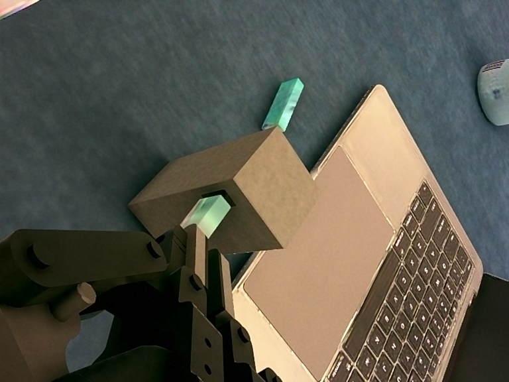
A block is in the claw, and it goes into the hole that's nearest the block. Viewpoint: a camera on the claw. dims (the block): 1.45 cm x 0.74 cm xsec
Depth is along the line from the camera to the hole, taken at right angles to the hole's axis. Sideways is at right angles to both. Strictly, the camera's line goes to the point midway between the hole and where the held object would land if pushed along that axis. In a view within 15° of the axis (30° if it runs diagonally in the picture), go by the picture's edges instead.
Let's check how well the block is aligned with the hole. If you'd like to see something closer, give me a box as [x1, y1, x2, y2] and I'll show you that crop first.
[180, 150, 280, 250]
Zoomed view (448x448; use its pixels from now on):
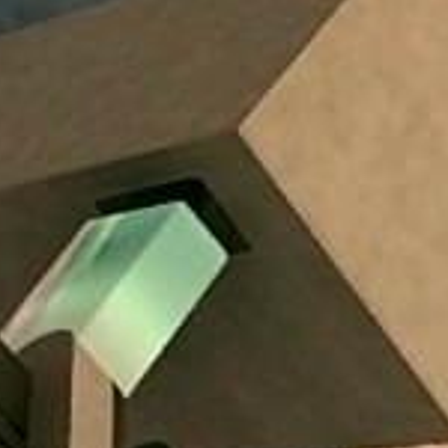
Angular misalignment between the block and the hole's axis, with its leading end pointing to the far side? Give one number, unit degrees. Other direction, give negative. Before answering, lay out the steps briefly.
If it were straight, the block would be seen about 57° from end-on
It's seen about 59° from end-on
Its rear end leans 59 - 57 = 2° to the far side, so its leading end points to the near side
Answer: -2
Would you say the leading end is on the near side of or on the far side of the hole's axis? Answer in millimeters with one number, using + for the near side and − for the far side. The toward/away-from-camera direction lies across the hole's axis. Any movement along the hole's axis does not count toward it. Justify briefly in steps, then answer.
Leading end at [158, 237], hole at [171, 225]
Gap along the axis ≈ 3.3 mm
Pushed straight in, it lands at [177, 214]
Its miss has a component of 12.1 px to the near side
Scale that way ≈ 5.87 px/mm
Offset = 12.1 / 5.87 = 2.1 mm
Answer: 2.1
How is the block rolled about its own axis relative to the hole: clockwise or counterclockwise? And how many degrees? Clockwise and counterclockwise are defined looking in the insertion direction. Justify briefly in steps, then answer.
Across its leading end, its midline runs from [134, 208] to [182, 265]
Matched to the hole, that would run from [134, 208] to [182, 265]
So it's rolled about 0°
Answer: 0 degrees
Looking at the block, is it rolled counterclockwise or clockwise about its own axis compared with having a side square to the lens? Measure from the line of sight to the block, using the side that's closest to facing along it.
Clockwise
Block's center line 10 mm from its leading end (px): [101, 312]
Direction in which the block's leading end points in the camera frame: [0.48, -0.67, 0.56]
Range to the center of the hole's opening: 22.8 cm
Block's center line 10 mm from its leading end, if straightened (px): [98, 308]
